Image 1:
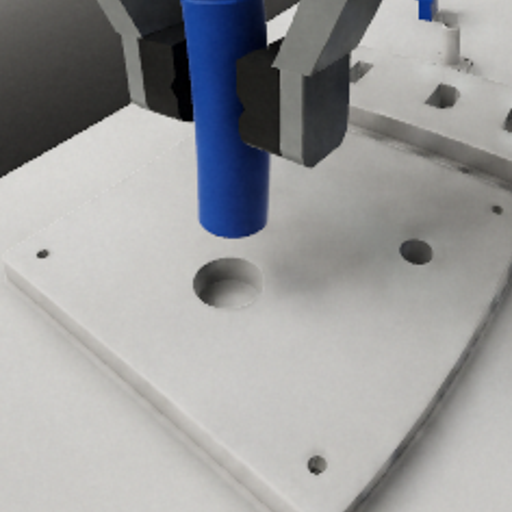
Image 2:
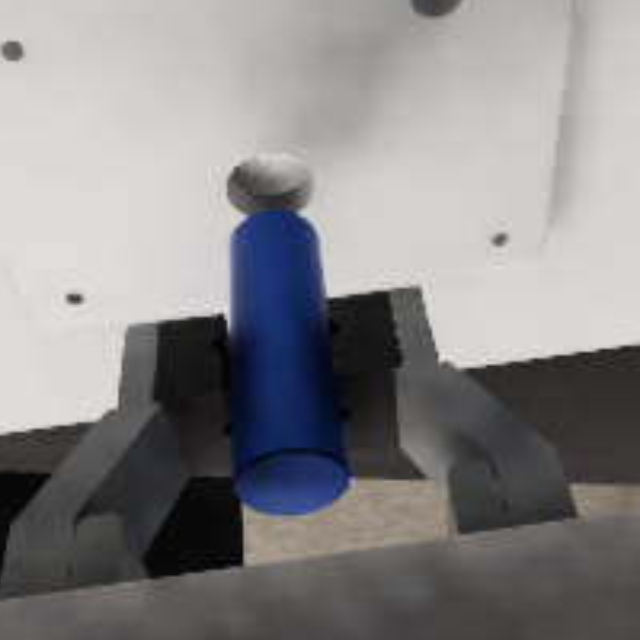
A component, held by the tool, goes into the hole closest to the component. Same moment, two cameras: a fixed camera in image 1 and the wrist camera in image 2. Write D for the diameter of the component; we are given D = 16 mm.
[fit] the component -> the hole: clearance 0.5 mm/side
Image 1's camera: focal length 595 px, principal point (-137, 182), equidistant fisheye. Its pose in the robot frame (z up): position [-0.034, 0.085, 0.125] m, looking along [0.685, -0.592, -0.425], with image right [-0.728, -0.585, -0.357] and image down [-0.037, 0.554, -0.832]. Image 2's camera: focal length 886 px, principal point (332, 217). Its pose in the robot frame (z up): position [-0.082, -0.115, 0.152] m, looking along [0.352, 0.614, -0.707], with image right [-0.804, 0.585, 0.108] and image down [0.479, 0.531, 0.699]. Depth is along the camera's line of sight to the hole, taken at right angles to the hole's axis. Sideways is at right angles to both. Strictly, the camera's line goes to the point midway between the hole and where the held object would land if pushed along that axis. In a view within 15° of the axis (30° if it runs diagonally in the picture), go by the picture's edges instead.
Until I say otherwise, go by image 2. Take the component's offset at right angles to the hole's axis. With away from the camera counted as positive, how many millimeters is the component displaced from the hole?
-2.2 mm
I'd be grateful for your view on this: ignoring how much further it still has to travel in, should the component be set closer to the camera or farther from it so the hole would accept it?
farther
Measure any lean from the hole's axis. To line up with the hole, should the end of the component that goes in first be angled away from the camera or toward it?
toward
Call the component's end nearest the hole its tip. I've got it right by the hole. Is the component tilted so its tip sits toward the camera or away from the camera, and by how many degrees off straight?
Tip away from the camera, 4°
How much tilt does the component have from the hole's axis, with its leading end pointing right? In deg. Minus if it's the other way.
0
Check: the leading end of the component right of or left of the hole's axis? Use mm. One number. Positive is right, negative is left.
-0.4
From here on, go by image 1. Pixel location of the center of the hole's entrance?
(228, 281)
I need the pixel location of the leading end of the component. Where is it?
(233, 218)
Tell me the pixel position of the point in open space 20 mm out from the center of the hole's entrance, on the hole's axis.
(227, 210)
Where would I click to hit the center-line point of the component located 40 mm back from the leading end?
(226, 37)
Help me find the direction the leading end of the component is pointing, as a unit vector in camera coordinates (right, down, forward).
[0.30, 0.86, 0.41]
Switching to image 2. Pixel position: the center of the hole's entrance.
(271, 188)
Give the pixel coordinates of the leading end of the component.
(274, 243)
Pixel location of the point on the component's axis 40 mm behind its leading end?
(288, 430)
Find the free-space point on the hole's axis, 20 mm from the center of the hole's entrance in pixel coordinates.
(278, 265)
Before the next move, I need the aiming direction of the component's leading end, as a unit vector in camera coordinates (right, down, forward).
[-0.10, -0.65, 0.75]
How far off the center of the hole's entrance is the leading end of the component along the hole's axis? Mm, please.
16.6 mm
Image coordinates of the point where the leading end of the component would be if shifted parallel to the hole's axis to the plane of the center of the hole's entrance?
(268, 180)
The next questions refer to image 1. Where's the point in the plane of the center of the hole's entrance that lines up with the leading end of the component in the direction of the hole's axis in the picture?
(233, 276)
